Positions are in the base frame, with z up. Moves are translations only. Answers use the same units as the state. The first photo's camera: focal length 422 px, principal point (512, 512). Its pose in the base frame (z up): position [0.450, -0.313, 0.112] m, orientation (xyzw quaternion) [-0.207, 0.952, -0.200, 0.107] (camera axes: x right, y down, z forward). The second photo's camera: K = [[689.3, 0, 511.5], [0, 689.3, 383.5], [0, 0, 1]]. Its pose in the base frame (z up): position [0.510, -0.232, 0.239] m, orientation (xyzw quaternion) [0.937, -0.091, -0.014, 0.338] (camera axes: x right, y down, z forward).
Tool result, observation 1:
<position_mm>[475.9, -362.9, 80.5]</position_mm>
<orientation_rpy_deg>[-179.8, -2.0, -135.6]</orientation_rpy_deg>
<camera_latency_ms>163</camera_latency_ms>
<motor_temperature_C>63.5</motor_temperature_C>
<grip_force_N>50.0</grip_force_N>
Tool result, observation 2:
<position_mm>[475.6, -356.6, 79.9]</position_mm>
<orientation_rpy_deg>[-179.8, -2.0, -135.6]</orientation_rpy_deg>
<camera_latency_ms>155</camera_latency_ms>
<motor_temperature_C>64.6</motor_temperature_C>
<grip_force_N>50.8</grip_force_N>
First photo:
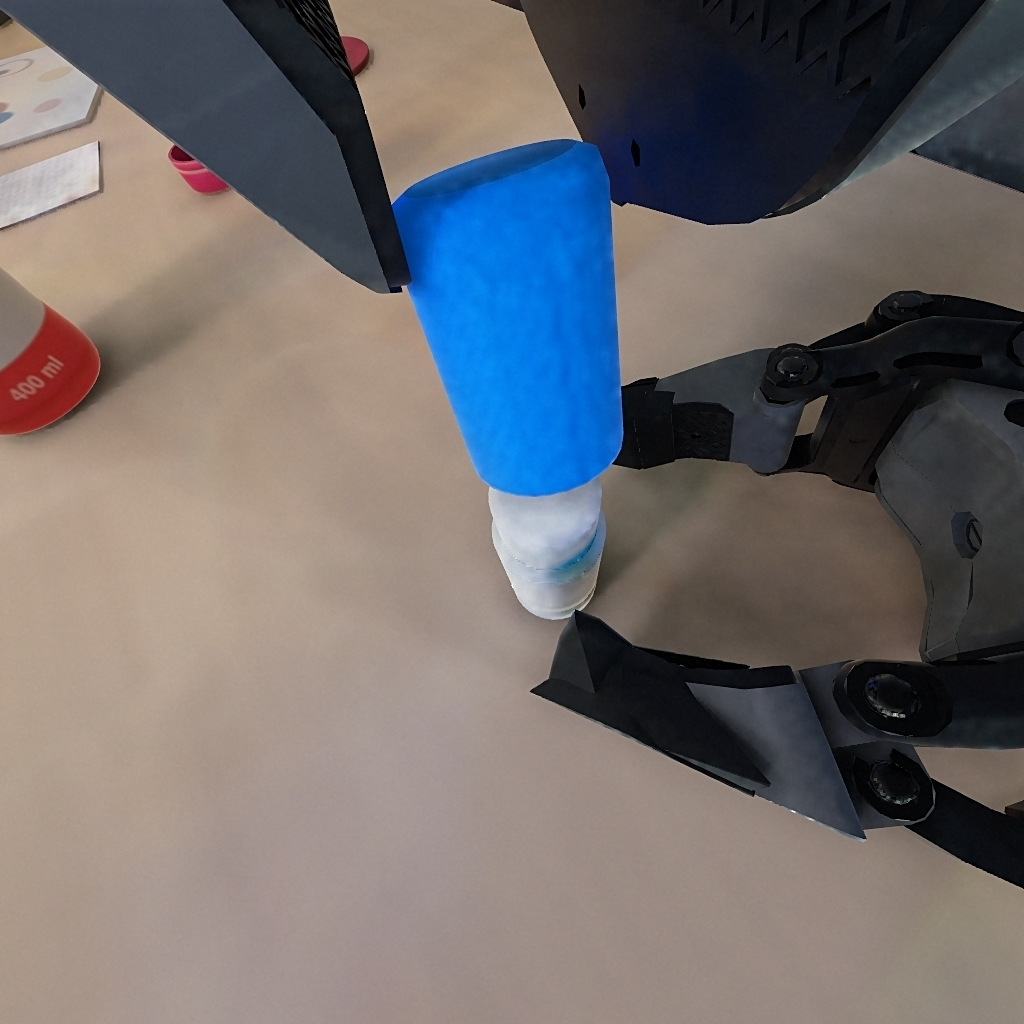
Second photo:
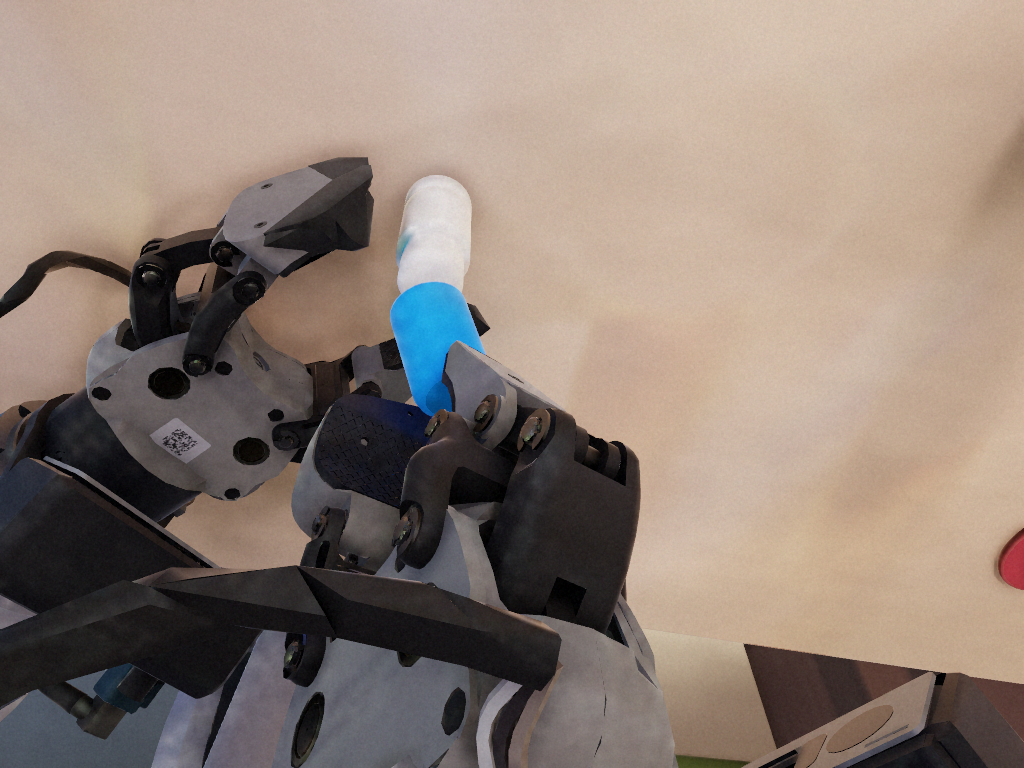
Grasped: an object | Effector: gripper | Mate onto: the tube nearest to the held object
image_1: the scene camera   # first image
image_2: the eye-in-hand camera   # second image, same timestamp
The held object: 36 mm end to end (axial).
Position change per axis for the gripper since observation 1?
[-0.3, 6.3, -0.6]
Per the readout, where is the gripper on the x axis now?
475.6
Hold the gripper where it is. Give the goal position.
[475.6, -356.6, 79.9]
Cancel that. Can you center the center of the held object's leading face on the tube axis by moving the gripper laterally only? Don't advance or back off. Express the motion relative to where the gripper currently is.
[0.3, 1.7, 0.0]
